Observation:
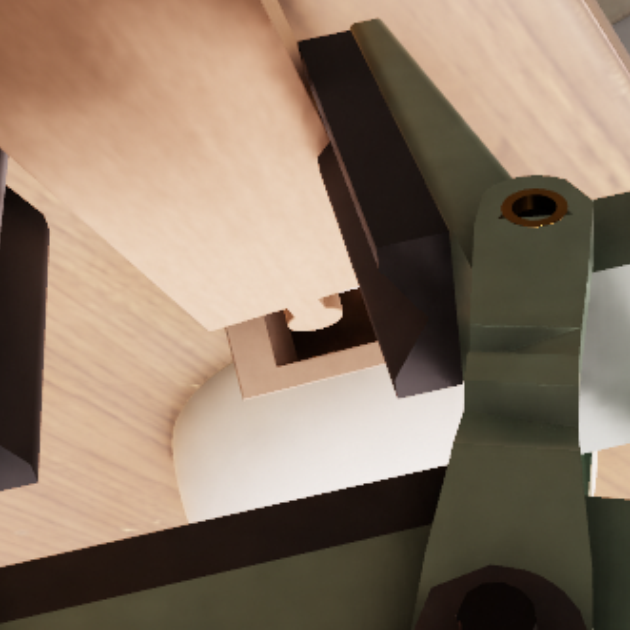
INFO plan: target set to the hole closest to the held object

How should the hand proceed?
Swing the held object's tail end 3 deg right and 18 deg down in the image, pivoting on its leading end. Turn it 2 deg clockwise, as seen from its tail end. Shift the held object 8.7 mm right and 1.9 mm down in the image. Then push it straight in.
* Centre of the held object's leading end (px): [316, 304]
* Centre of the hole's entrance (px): [360, 313]
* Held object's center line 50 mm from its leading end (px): [248, 215]
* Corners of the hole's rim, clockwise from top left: [261, 308], [446, 258], [463, 319], [276, 367]
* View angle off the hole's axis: 8 deg
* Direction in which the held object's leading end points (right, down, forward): [0.26, 0.37, 0.89]
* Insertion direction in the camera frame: [0.22, 0.07, 0.97]
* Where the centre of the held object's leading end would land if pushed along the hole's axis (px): [319, 304]
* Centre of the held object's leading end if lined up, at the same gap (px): [357, 314]
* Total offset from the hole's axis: 8.9 mm
